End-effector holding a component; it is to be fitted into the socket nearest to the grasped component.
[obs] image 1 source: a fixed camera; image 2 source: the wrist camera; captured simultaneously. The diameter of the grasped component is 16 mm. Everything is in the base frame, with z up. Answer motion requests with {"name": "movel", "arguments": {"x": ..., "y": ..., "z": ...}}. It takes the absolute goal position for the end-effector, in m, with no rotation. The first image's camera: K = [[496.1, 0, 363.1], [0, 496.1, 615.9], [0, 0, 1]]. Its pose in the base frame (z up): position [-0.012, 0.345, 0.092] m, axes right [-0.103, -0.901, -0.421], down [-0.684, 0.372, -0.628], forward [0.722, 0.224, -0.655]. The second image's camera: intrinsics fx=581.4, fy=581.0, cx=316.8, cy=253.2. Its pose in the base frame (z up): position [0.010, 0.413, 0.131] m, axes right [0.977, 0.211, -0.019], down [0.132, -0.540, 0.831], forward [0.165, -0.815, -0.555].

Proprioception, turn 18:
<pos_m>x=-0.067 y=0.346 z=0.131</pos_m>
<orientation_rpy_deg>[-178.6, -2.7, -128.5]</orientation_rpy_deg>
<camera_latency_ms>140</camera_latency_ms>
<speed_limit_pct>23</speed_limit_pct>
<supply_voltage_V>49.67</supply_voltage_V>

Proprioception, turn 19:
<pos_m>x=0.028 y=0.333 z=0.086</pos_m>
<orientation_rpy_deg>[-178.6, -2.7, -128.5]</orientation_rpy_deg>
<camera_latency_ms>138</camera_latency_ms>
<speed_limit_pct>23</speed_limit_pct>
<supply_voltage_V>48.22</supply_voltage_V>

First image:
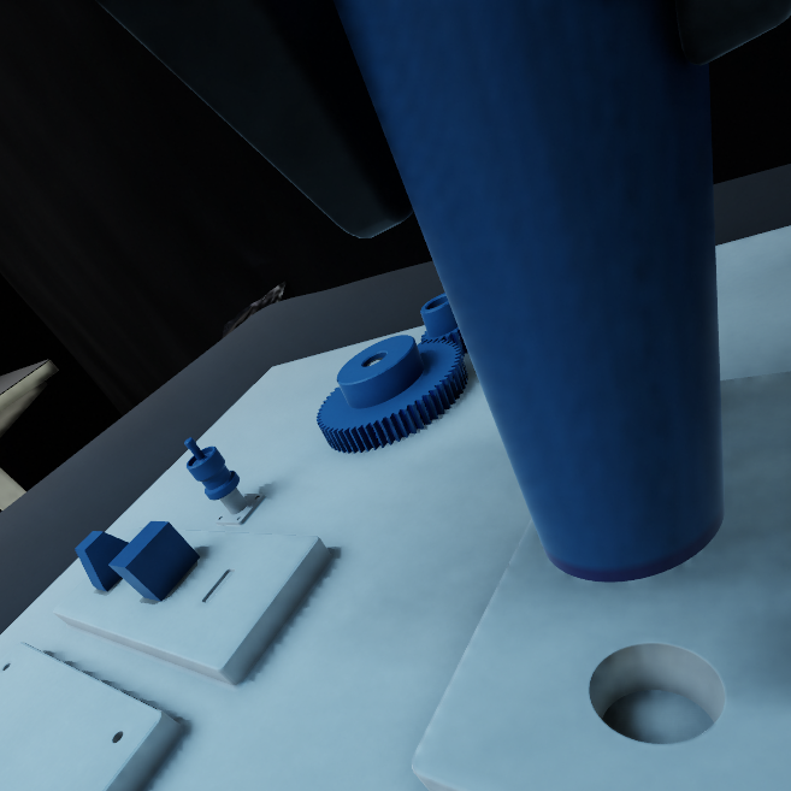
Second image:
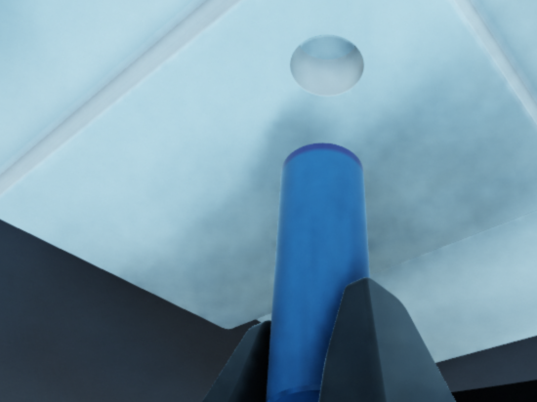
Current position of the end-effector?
x=0.028 y=0.333 z=0.086
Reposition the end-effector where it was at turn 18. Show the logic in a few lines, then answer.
Now at x=0.028 y=0.333 z=0.086
Move by x=-0.095 y=0.013 z=0.045
x: 0.028 - 0.095 = -0.067
y: 0.333 + 0.013 = 0.346
z: 0.086 + 0.045 = 0.131
Answer: {"name": "movel", "arguments": {"x": -0.067, "y": 0.346, "z": 0.131}}
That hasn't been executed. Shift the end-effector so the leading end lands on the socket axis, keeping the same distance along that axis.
{"name": "movel", "arguments": {"x": 0.029, "y": 0.331, "z": 0.086}}
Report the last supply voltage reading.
48.22 V
